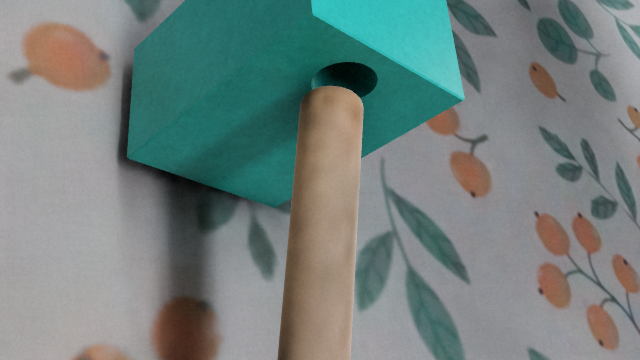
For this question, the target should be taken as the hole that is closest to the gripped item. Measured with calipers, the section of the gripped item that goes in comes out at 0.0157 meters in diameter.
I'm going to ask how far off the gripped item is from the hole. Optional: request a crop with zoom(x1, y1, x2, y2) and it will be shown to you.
zoom(220, 0, 540, 320)
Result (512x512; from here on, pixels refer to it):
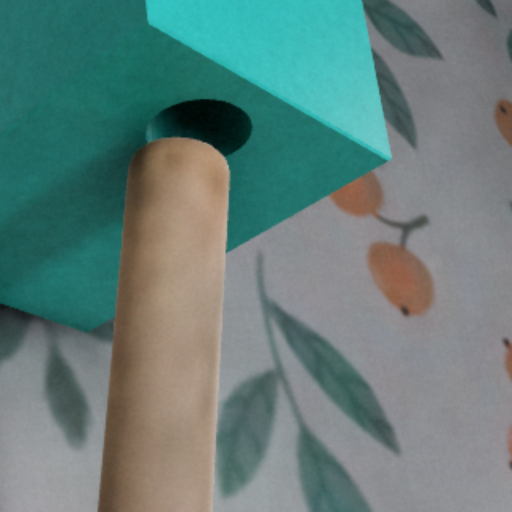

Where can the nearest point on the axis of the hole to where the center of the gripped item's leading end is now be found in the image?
x=199, y=139

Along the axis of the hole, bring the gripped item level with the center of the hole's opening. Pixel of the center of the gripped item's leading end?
x=180, y=141

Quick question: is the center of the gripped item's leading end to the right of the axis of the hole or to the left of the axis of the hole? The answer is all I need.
Left

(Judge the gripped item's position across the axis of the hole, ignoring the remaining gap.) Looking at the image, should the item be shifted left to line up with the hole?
No

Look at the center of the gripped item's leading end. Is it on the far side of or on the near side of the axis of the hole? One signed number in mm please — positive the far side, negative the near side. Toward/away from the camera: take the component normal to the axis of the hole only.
1.9

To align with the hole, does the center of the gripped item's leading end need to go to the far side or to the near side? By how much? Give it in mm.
Near side, 1.9 mm

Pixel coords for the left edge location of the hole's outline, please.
x=145, y=137

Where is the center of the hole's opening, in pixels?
x=199, y=132

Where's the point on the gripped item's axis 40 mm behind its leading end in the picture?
x=163, y=392

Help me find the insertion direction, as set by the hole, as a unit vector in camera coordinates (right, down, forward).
[-0.06, -0.88, 0.48]

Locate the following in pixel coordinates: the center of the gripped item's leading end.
x=180, y=148

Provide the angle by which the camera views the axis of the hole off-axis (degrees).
54°

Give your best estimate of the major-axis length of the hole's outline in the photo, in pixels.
107 px

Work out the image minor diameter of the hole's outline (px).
63 px

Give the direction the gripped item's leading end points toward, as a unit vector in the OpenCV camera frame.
[0.07, -0.92, 0.38]

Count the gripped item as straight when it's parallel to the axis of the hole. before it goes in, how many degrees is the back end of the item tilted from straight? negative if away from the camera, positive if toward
-6°

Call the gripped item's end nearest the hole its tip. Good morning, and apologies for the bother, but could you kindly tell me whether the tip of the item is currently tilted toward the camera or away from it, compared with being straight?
Toward

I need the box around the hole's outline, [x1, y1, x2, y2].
[146, 99, 252, 162]
